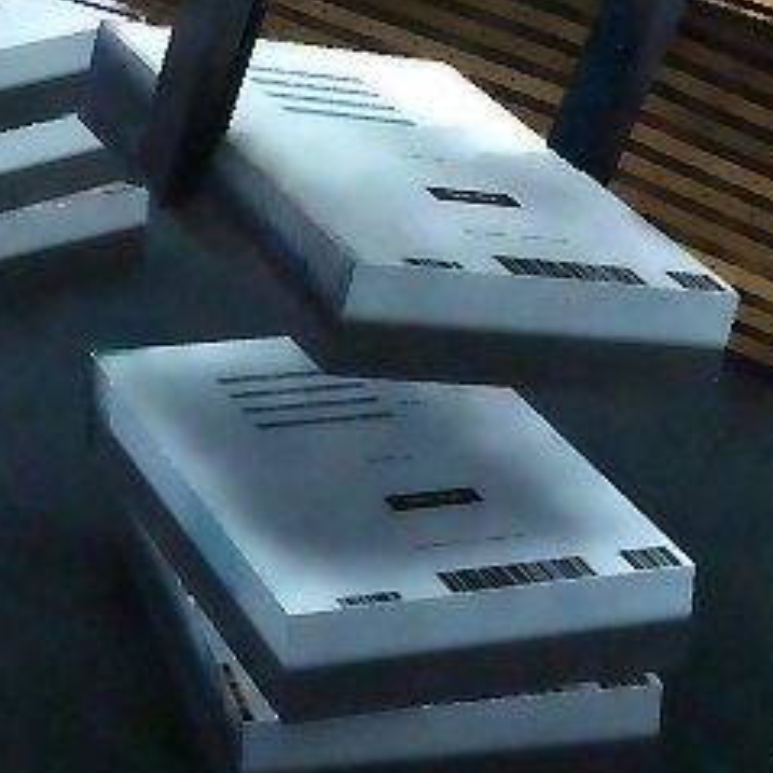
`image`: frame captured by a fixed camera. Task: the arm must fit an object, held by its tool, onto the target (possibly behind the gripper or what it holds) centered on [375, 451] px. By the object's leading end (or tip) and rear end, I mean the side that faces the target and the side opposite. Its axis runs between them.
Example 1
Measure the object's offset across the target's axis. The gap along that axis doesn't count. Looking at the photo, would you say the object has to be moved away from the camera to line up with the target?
No

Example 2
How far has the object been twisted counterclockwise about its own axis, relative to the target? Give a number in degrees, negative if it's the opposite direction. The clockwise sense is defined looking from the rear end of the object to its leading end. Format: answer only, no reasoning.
4.0

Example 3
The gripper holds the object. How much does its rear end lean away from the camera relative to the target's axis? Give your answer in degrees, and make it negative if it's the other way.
1.3

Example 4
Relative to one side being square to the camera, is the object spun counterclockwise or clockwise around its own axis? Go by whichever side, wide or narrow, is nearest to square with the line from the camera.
counterclockwise

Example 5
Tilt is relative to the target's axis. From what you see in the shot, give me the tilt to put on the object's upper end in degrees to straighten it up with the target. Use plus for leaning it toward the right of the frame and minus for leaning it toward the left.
-10.9°

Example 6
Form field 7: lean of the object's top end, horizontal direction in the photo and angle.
Right, 10.9°
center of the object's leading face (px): [380, 252]
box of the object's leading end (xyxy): [76, 117, 711, 400]
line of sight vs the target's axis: 68.0 degrees
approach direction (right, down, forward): [-0.10, 0.95, 0.28]
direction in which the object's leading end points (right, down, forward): [-0.28, 0.93, 0.22]
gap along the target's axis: 45.7 mm
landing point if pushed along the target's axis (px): [371, 446]
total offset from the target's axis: 3.6 mm
